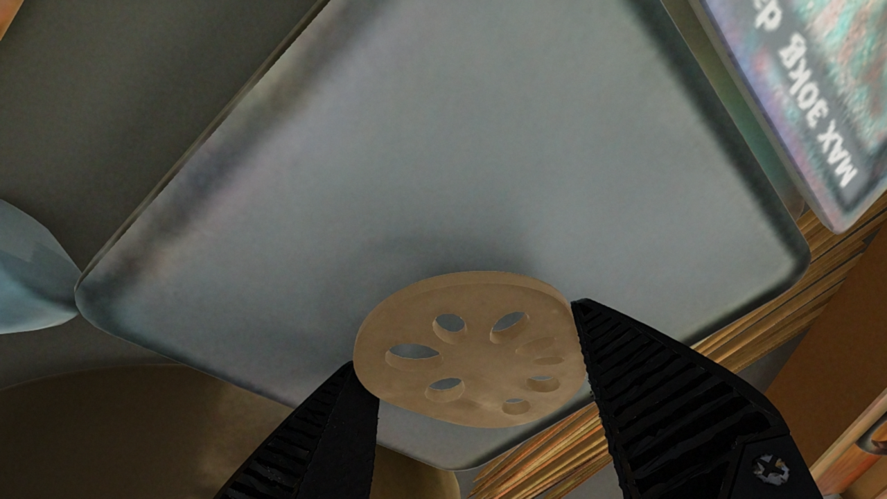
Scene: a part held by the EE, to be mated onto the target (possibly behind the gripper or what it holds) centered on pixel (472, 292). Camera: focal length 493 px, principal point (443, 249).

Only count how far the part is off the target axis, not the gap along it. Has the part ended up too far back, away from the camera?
Yes
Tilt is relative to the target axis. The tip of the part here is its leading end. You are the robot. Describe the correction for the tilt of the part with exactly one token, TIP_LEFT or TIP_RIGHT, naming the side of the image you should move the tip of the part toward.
TIP_LEFT
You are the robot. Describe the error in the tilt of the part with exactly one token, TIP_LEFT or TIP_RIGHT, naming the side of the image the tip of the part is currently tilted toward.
TIP_RIGHT
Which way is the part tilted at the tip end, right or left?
Right
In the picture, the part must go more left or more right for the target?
More right
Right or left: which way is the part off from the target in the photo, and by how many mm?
Left, 2 mm
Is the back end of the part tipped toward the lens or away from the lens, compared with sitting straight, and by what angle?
Away from the lens, 4.4°
